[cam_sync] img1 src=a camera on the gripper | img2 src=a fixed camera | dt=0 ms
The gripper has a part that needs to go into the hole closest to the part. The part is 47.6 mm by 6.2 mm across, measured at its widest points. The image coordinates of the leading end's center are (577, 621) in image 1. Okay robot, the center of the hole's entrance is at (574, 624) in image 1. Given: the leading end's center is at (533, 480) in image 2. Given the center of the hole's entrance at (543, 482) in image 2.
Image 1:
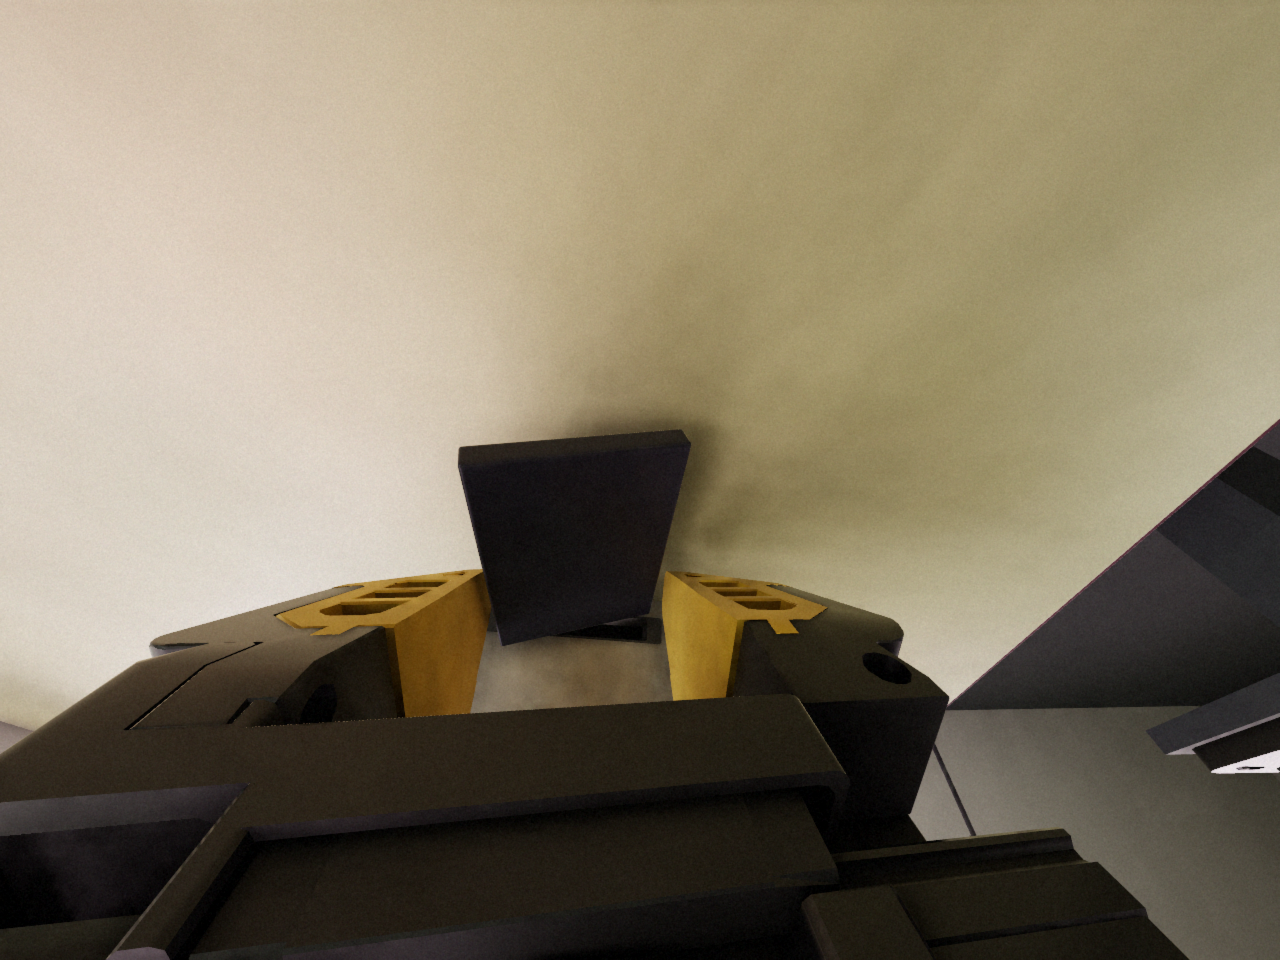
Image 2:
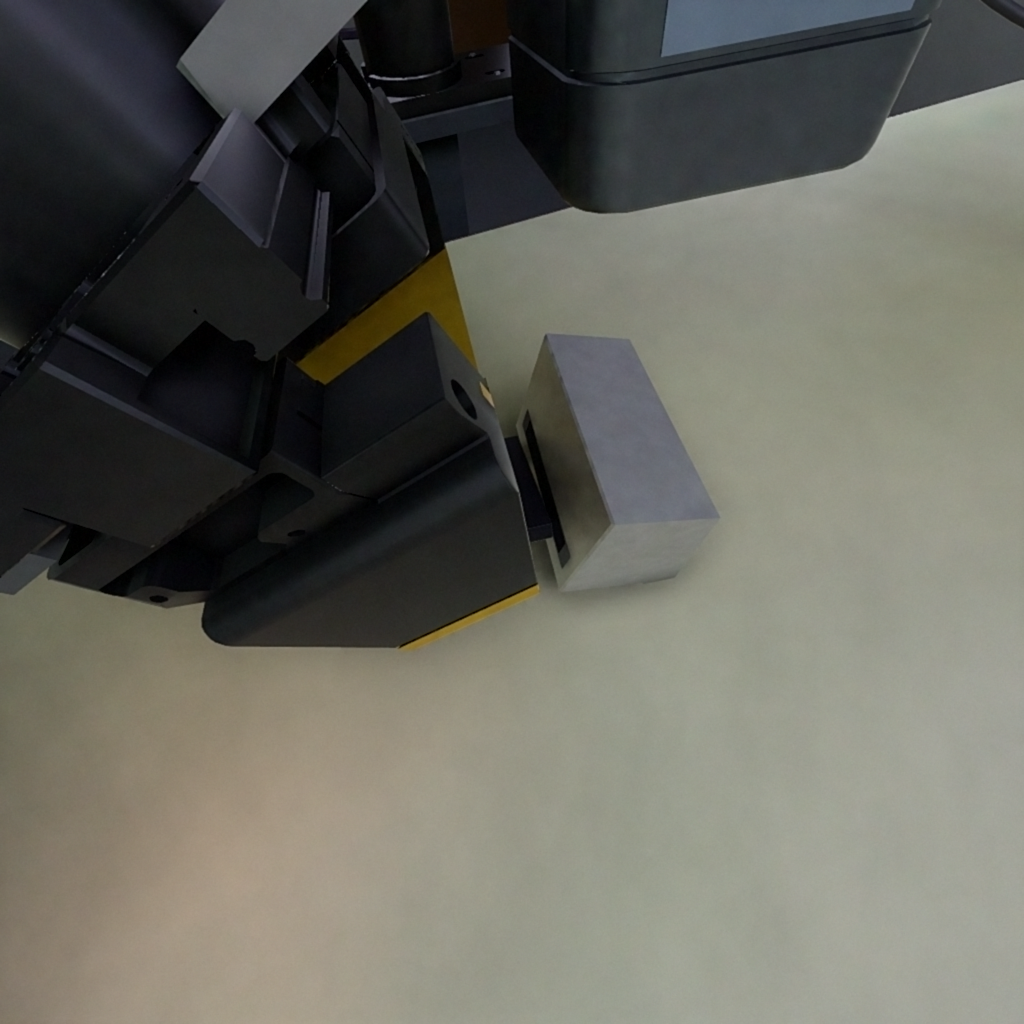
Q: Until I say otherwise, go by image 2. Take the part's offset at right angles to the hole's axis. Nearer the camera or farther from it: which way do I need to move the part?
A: Nearer the camera.
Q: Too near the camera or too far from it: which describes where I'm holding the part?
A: Too far from it.
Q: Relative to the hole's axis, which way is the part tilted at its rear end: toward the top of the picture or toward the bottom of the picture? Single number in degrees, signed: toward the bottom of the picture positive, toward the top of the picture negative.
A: 10
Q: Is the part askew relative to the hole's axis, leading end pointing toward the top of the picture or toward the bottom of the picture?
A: up
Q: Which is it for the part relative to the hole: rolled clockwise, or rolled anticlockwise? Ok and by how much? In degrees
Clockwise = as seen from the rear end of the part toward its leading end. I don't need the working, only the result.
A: anticlockwise, 18 deg
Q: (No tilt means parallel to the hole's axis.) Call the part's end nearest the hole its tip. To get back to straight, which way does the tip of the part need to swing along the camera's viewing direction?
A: Away from the camera
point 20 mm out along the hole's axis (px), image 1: (574, 607)
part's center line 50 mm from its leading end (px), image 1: (580, 514)
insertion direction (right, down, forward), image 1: [-0.13, 0.54, 0.83]
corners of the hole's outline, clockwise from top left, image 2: (530, 419), (565, 543), (558, 554), (525, 433)
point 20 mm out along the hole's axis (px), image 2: (482, 484)
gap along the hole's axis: 2.9 mm
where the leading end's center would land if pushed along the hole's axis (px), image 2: (542, 480)
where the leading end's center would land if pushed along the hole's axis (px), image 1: (577, 623)
